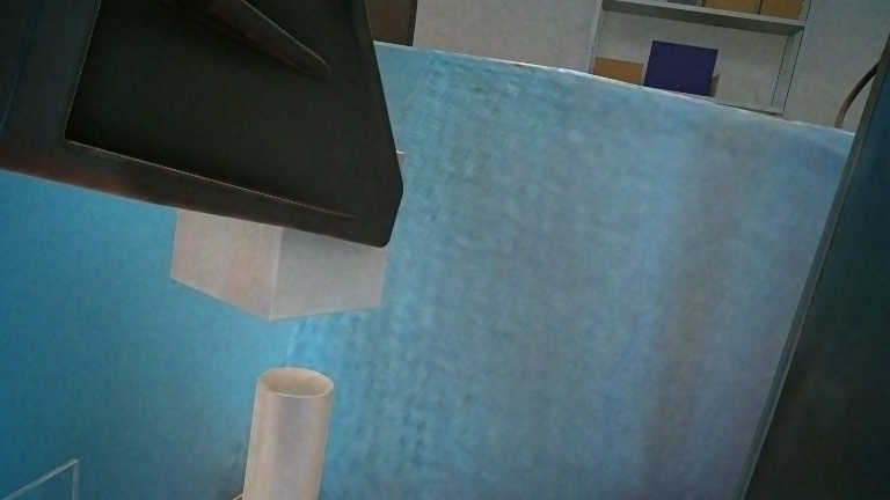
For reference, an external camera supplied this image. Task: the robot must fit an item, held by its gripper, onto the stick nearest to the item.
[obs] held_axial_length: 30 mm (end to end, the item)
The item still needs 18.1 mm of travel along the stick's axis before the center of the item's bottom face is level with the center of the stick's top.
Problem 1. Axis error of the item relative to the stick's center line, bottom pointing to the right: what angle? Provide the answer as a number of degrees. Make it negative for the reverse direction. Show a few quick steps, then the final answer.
Bottom at [276, 293]
10 mm back along its center line: [284, 242]
If it were straight, that would be at [283, 242]
The difference has a component of 0.7 px to the right
At about 5.48 px/mm, that's 0.7 / 5.48 = 0.1 mm
Its tail end leans asin(0.1 / 10) = 1° that way, so its bottom points to the left
So: -1
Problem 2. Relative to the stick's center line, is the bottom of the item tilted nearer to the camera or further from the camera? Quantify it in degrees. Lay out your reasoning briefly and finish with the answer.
Bottom at [276, 293]
10 mm back along its center line: [284, 242]
If it were straight, that would be at [283, 242]
The difference has a component of 0.3 px further from the camera
At about 1.14 px/mm, that's 0.3 / 1.14 = 0.3 mm
Its tail end leans asin(0.3 / 10) = 2° that way, so its bottom points nearer to the camera
So: Nearer, 2 deg
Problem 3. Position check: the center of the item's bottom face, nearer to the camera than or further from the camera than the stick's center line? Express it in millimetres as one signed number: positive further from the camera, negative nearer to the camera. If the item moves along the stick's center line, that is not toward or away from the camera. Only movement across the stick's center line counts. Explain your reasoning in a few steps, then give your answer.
Bottom at [276, 293], stick at [296, 380]
Gap along the axis ≈ 18.1 mm
Pushed straight on, it lands at [265, 382]
Its miss has a component of 5.1 px nearer to the camera
Scale that way ≈ 1.99 px/mm
Offset = 5.1 / 1.99 = 2.6 mm
So: -2.6
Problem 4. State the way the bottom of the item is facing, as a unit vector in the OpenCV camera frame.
[-0.18, 0.97, 0.16]
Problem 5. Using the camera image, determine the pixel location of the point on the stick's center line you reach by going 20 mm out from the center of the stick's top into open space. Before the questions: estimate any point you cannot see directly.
[309, 284]
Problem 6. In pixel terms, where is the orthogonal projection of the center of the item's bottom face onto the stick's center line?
[308, 293]
